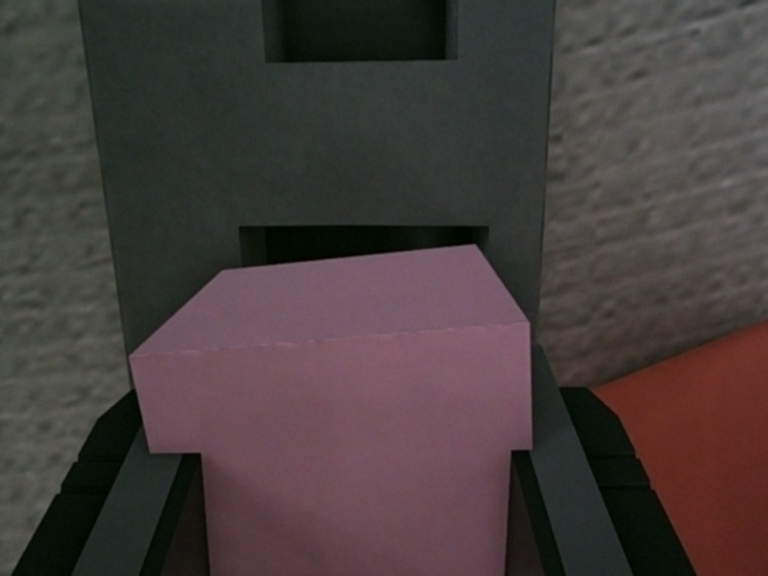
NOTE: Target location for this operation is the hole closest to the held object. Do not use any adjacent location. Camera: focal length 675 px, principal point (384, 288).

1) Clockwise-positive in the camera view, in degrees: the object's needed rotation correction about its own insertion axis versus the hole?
5°
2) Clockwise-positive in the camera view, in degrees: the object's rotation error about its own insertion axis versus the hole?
-5°
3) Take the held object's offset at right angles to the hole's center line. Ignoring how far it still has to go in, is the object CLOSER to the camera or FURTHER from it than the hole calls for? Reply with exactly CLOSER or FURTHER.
FURTHER
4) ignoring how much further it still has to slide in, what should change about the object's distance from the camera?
make it closer
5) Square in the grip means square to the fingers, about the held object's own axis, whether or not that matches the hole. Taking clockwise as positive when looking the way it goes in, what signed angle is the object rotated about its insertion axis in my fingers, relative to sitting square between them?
-6°
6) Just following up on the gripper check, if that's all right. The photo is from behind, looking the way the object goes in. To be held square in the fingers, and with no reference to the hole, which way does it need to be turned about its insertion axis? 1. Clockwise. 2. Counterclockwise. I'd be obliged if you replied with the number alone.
1
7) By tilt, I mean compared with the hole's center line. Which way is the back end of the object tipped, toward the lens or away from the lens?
Toward the lens
